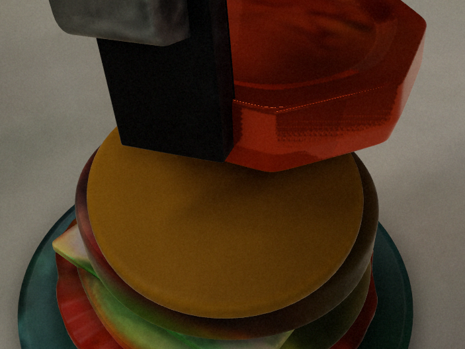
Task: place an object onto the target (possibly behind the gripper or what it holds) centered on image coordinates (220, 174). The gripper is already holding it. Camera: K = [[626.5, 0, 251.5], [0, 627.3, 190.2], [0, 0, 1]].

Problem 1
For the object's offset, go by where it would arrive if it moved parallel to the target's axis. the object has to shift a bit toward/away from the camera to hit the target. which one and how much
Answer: toward, 18.0 mm
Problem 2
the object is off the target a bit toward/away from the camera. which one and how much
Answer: away, 18.0 mm
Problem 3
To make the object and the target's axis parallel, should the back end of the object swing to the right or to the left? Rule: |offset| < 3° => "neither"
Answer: neither
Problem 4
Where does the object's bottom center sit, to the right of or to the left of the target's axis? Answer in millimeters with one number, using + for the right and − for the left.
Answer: 10.0
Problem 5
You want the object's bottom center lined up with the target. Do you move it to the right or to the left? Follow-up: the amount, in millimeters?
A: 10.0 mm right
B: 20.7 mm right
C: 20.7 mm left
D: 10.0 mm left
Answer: D
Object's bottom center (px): (267,79)
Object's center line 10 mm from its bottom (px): (268,39)
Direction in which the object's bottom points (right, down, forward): [-0.01, 0.74, 0.68]
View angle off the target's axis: 49°
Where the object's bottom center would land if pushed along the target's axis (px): (265,125)
